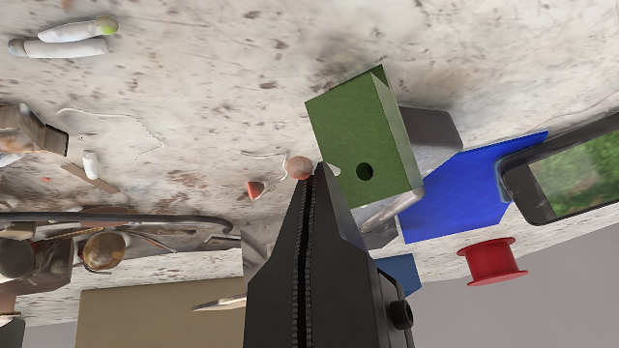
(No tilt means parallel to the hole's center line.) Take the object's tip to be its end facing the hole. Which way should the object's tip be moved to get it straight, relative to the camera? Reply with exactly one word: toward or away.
away

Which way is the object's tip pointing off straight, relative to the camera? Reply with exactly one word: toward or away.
toward

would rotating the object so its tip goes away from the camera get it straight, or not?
yes

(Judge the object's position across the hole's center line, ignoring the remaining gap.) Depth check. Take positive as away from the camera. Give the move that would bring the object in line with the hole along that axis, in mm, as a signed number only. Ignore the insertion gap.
-3.2

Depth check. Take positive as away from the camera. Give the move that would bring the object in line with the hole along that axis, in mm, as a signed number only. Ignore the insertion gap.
-3.2

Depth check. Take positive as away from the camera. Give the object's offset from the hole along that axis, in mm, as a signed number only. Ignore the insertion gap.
+3.2

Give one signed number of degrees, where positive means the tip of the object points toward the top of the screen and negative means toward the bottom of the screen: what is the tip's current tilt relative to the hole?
-5.7

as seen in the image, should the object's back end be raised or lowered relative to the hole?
it should be lowered.

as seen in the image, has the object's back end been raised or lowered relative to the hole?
it's been raised.
